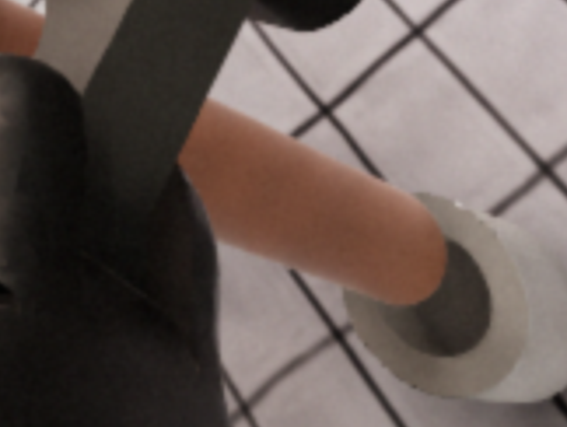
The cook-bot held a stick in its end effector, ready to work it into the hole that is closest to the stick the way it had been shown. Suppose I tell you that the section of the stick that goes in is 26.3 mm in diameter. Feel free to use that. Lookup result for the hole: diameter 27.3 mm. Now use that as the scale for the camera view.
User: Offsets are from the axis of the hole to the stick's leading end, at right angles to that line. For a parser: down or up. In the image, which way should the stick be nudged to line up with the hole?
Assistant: down
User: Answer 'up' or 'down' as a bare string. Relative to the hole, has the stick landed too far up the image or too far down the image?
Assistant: up
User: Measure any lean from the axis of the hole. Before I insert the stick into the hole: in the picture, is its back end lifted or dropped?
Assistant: Lifted
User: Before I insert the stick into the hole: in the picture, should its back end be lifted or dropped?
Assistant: Dropped
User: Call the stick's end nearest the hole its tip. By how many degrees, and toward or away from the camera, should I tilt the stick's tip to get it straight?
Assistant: 5 degrees, away from the camera.
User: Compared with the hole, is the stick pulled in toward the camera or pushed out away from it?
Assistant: Pushed out
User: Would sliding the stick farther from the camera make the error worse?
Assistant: Yes
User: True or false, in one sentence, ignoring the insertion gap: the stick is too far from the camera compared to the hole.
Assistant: True, it is too far from the camera.
